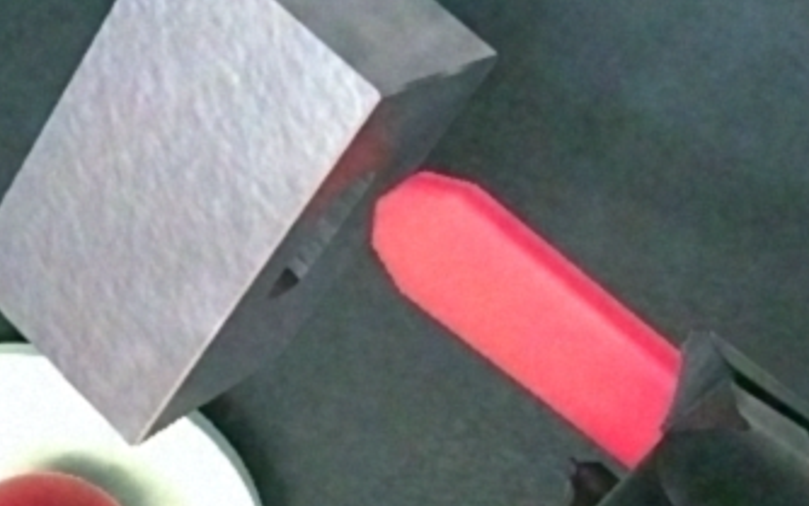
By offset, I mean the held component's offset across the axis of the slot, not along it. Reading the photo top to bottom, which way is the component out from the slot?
Toward the top
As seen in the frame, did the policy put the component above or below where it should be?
Above
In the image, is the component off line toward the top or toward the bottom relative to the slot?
Toward the top
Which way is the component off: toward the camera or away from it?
Away from the camera, 2 mm.
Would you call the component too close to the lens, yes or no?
No
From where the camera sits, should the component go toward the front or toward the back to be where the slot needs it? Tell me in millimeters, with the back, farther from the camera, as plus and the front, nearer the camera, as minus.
-2 mm
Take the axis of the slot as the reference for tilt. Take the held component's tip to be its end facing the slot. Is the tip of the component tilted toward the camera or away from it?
away
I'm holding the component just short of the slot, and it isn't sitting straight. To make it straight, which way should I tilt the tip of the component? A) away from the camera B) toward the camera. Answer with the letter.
B
